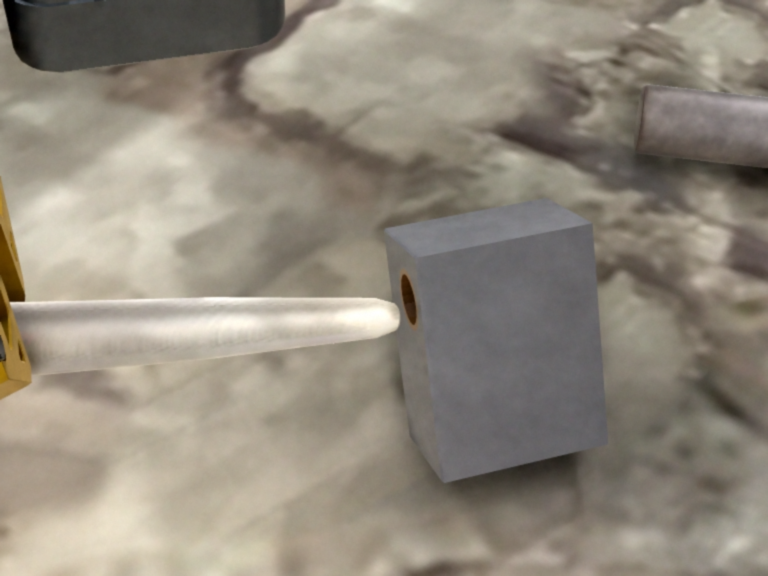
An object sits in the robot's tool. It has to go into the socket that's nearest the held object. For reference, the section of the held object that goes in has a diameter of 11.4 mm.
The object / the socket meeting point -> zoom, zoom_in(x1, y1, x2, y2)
zoom_in(230, 170, 480, 420)
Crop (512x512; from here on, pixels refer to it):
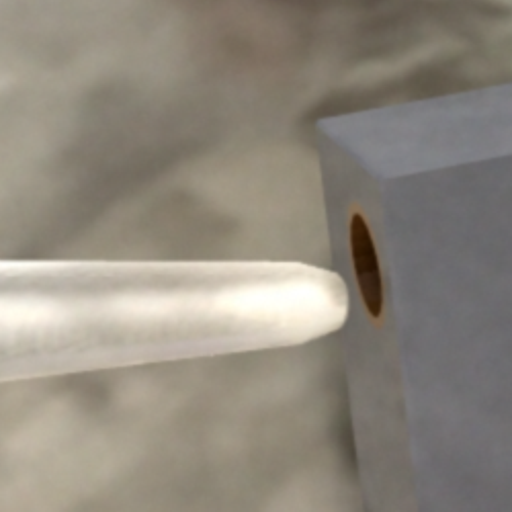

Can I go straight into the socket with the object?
Not yet. Tilt the object's tail end 8° toward the bottom of the picture and 6° to the far side, pivoting on its leading end. Move the object 0.34 cm toward the top of the picture and 0.57 cm to the far side. Then guide it straight in.

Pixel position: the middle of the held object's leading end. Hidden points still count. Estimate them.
(341, 300)

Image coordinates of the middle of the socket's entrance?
(366, 265)

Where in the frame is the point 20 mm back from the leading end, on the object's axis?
(169, 309)

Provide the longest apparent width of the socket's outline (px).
106

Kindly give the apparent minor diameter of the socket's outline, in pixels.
24

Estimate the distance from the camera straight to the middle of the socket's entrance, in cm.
29.5 cm

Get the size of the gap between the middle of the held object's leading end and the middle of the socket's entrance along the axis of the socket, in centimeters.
0.48

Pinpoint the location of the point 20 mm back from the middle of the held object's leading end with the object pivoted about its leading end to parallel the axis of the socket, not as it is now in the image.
(168, 336)

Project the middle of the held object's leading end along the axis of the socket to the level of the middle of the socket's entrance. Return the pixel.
(383, 292)
